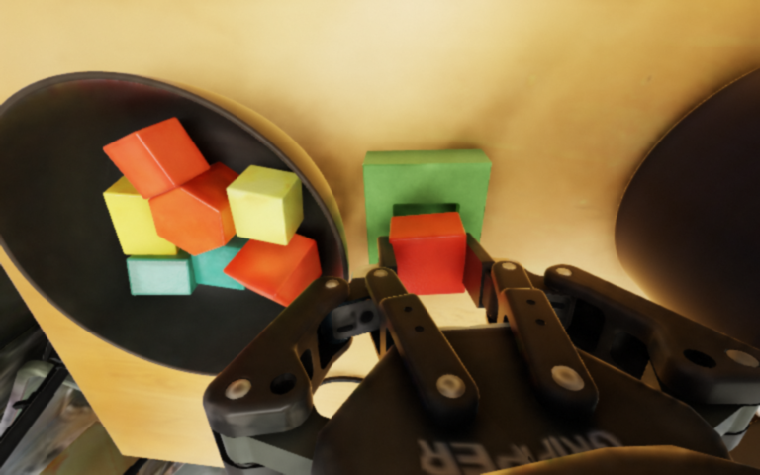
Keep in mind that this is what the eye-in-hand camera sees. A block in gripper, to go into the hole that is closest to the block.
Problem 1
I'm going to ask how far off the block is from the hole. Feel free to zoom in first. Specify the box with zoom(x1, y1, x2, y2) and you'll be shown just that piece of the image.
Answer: zoom(380, 160, 520, 300)
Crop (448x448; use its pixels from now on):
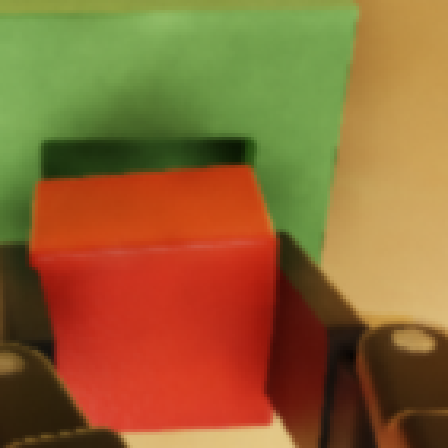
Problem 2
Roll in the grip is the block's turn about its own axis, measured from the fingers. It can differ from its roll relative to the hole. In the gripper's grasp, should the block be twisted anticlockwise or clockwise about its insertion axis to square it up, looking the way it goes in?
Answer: Clockwise
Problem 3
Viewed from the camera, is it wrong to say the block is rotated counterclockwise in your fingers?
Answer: No
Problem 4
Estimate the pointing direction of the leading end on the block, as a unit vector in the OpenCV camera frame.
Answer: [0.07, -0.49, 0.87]
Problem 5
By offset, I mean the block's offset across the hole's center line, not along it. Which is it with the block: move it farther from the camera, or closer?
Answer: Move it closer to the camera, 1.5 mm.
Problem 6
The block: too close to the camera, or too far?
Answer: Too far
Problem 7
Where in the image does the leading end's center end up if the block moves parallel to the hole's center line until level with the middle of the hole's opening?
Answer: (143, 236)
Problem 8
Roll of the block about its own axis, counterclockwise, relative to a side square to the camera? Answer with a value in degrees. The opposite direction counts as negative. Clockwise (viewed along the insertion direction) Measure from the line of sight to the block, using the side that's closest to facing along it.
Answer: -3
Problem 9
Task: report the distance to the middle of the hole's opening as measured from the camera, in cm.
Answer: 18.5 cm
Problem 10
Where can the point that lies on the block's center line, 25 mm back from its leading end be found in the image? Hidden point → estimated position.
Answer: (156, 344)
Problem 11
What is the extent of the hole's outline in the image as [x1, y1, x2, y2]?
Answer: [40, 137, 257, 312]
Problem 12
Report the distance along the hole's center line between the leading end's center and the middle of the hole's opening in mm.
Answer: 8.6 mm
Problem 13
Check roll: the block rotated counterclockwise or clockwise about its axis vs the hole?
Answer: counterclockwise
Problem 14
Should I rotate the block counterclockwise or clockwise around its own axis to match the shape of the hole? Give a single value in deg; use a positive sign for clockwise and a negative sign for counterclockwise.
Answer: 5
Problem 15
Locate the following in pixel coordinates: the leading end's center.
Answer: (146, 261)
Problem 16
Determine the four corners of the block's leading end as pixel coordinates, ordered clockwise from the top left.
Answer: (33, 178), (252, 161), (252, 338), (53, 350)
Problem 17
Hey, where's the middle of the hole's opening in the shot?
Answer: (144, 229)
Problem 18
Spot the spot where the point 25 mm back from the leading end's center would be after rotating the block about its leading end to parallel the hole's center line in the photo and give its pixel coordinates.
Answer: (157, 347)
